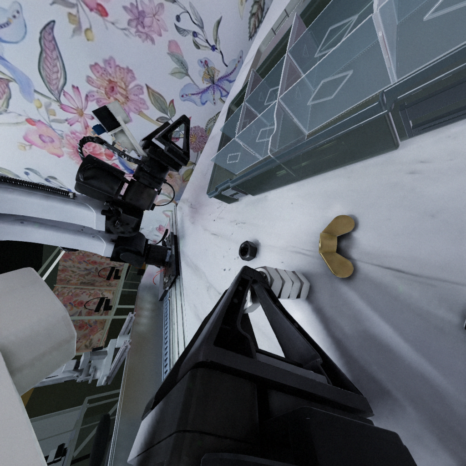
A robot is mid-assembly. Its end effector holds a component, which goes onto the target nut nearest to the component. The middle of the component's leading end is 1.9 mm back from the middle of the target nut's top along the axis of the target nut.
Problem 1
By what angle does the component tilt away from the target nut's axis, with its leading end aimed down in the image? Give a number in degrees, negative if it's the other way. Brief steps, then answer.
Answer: Leading end at (251, 293)
10 mm back along its center line: (241, 293)
If it were straight, that would be at (241, 292)
The difference has a component of 1.3 px down in the image
At about 1.42 px/mm, that's 1.3 / 1.42 = 0.9 mm
Its rear end leans asin(0.9 / 10) = 5° that way, so its leading end points up in the image
Answer: -5

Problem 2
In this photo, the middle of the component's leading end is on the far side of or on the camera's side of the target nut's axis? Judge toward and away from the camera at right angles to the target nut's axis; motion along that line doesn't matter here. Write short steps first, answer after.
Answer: Leading end at (251, 293), target nut at (259, 281)
Gap along the axis ≈ 1.9 mm
Pushed straight on, it lands at (253, 293)
Its miss has a component of 5.3 px away from the camera
Scale that way ≈ 0.91 px/mm
Offset = 5.3 / 0.91 = 5.8 mm
Answer: Far side

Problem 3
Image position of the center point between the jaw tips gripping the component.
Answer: (242, 284)

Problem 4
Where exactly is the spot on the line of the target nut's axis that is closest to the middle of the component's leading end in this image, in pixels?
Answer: (257, 281)

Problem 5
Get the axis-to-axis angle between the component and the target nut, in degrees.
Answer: 5 deg
